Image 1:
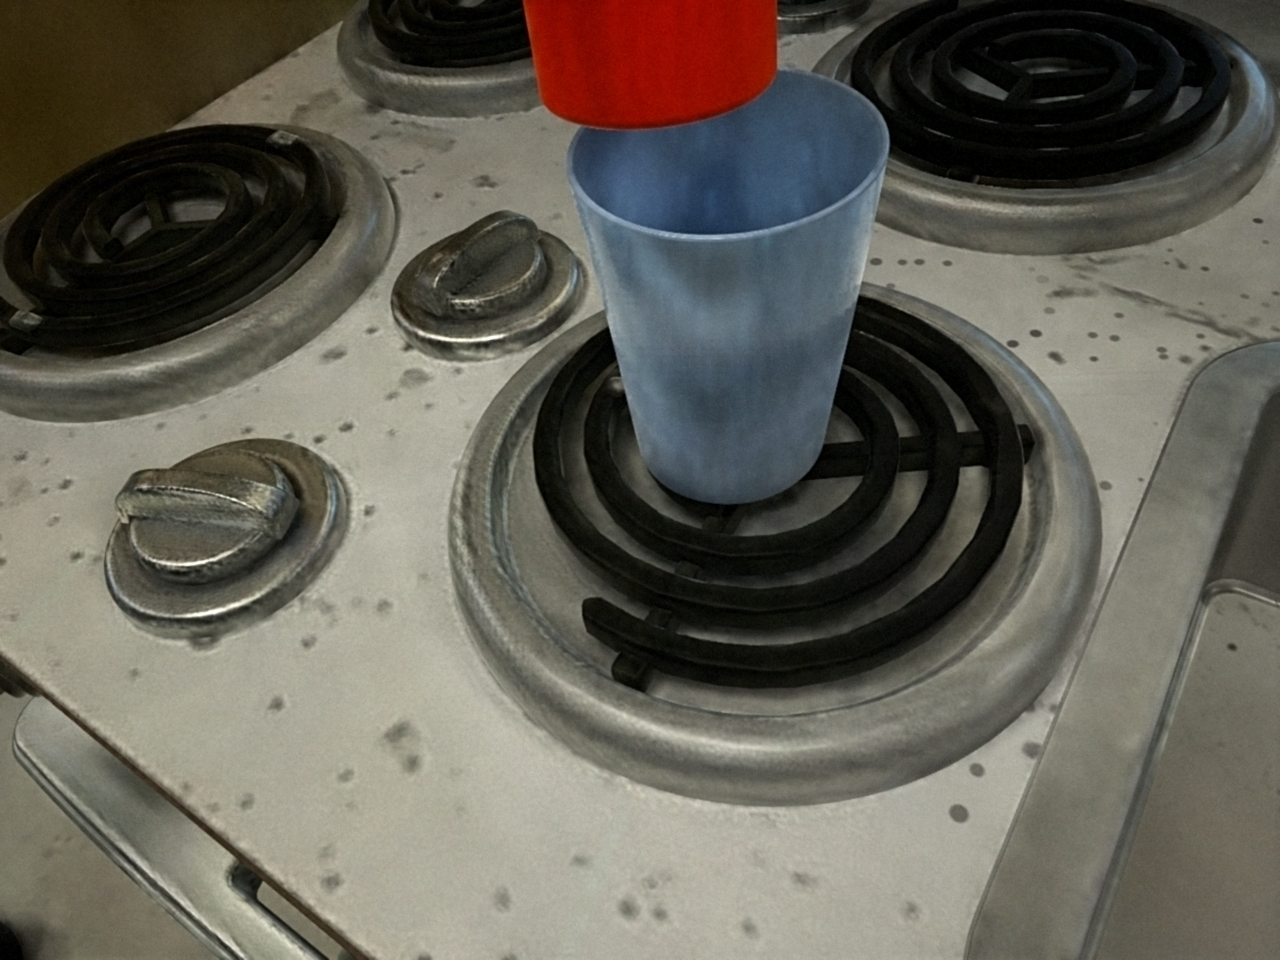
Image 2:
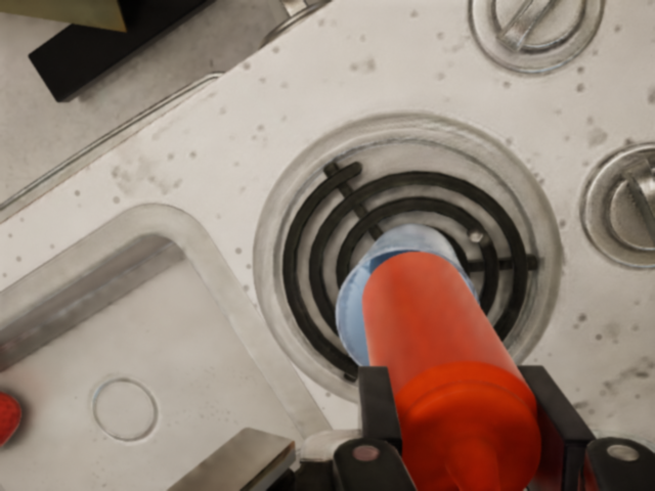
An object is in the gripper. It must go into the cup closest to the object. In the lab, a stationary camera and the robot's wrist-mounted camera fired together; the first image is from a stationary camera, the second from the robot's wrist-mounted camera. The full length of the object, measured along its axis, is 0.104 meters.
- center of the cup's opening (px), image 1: (725, 143)
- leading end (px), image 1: (658, 88)
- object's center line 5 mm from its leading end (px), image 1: (654, 51)
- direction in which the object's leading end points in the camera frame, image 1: [0.11, 0.75, 0.66]
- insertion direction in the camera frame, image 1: [0.12, 0.63, 0.76]
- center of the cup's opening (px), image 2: (407, 317)
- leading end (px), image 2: (414, 300)
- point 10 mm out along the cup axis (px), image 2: (406, 326)
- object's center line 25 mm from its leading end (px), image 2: (425, 331)
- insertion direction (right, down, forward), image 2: [0.13, -0.20, 0.97]
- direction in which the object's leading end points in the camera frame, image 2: [-0.01, -0.27, 0.96]
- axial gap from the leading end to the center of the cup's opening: 10.6 mm
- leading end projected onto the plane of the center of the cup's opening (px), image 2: (414, 291)
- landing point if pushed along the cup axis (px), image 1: (665, 156)
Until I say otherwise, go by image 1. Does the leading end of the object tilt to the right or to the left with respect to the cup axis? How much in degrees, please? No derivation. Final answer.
left, 1°
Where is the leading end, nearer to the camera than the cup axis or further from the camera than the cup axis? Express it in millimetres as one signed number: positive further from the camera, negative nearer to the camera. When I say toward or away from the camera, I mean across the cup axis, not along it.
-1.8
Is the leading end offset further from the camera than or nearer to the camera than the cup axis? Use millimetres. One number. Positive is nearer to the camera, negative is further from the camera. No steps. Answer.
+1.8
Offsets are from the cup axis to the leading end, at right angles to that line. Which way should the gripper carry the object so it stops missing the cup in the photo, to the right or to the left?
It should carry it to the right.
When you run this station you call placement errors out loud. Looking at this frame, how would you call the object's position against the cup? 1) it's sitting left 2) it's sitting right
1
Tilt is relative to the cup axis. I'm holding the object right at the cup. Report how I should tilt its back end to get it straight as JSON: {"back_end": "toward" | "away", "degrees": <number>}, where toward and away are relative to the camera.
{"back_end": "toward", "degrees": 9}
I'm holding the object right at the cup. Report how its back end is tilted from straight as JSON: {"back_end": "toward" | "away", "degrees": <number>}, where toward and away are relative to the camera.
{"back_end": "away", "degrees": 9}
